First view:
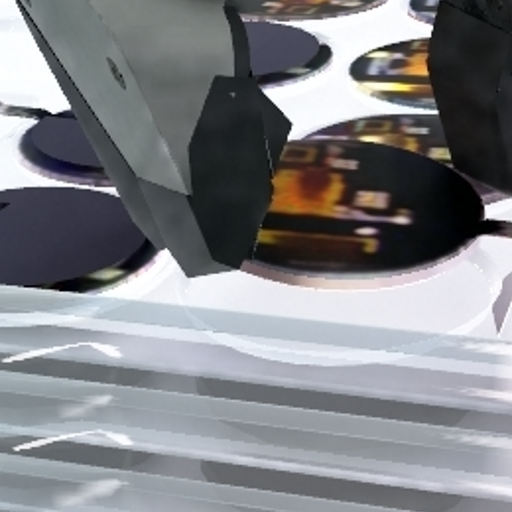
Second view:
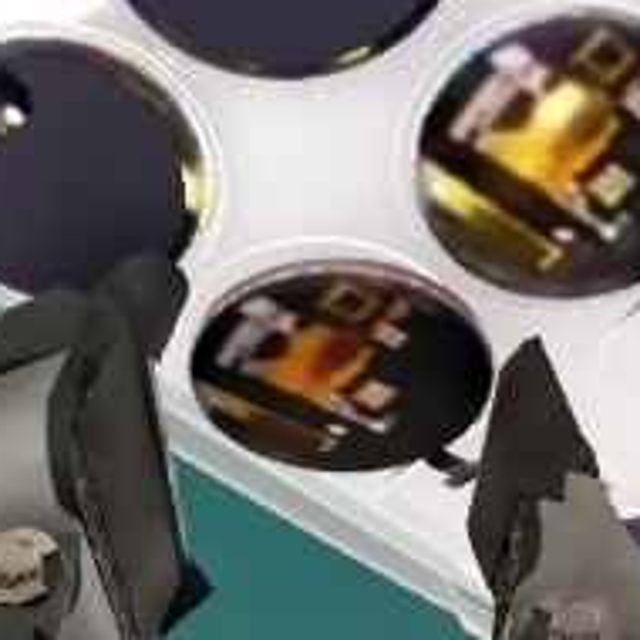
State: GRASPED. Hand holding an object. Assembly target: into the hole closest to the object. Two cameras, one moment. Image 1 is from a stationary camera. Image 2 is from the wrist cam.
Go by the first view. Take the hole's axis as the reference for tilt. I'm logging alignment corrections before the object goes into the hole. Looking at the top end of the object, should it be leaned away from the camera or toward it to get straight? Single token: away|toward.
away
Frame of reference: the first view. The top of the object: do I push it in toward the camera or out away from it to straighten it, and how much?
Out away from the camera, 5 degrees
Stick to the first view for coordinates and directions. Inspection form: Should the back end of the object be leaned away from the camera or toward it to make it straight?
The back end should be leaned 5° away from the camera.
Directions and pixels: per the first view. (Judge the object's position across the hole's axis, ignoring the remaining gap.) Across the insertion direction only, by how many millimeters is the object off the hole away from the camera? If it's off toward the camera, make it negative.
+6.7 mm
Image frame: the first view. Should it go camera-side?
Yes.
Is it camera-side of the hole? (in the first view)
No.
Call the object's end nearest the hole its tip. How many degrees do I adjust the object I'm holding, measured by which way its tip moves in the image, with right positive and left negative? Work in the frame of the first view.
3°
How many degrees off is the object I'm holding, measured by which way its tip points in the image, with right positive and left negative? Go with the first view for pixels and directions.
-3°
